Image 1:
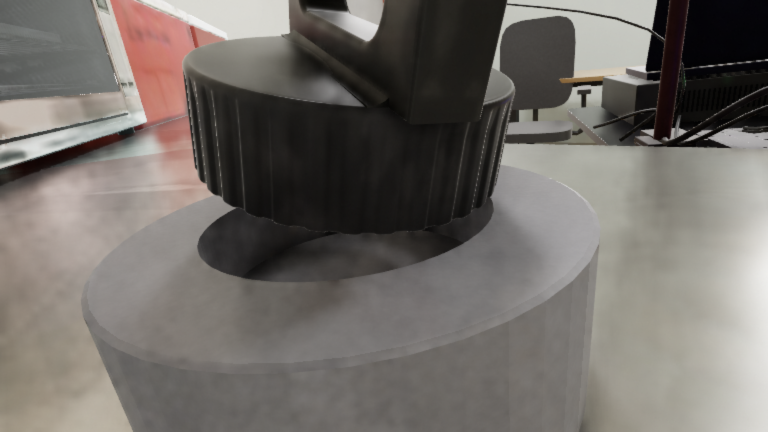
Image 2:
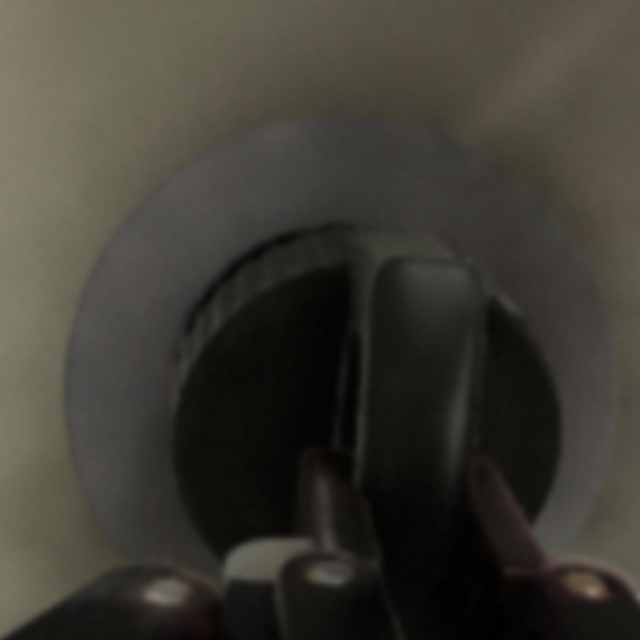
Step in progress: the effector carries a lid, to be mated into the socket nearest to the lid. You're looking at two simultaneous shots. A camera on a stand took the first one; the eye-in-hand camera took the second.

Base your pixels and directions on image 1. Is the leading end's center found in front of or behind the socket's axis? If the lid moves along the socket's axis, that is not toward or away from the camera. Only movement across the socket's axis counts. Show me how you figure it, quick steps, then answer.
Leading end at (351, 157), socket at (347, 211)
Gap along the axis ≈ 13.0 mm
Pushed straight in, it lands at (358, 207)
Its miss has a component of 1.9 px away from the viewer
Scale that way ≈ 1.27 px/mm
Offset = 1.9 / 1.27 = 1.5 mm
So: Behind
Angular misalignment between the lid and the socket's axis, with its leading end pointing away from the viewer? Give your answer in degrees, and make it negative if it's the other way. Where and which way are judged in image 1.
12
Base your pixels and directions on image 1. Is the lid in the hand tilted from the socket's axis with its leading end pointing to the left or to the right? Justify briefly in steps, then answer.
Leading end at (351, 157)
30 mm back along its center line: (357, 21)
If it were straight, that would be at (331, 21)
The difference has a component of 24.6 px to the right
At about 4.75 px/mm, that's 24.6 / 4.75 = 5.2 mm
Its rear end leans asin(5.2 / 30) = 10° that way, so its leading end points to the left
So: Left
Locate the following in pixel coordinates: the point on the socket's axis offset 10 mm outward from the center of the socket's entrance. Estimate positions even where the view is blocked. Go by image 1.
(341, 172)
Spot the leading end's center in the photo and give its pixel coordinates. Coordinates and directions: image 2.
(353, 406)
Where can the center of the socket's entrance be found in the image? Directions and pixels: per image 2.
(336, 400)
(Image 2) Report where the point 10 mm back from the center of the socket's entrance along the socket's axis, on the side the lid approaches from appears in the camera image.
(336, 406)
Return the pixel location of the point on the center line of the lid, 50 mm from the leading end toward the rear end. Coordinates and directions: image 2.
(391, 531)
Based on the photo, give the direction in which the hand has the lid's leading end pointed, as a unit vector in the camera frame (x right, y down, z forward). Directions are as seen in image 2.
[-0.02, -0.40, 0.91]
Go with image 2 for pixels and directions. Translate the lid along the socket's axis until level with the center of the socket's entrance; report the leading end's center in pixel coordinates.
(351, 398)
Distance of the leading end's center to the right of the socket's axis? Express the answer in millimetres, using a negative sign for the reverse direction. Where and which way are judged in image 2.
3.1
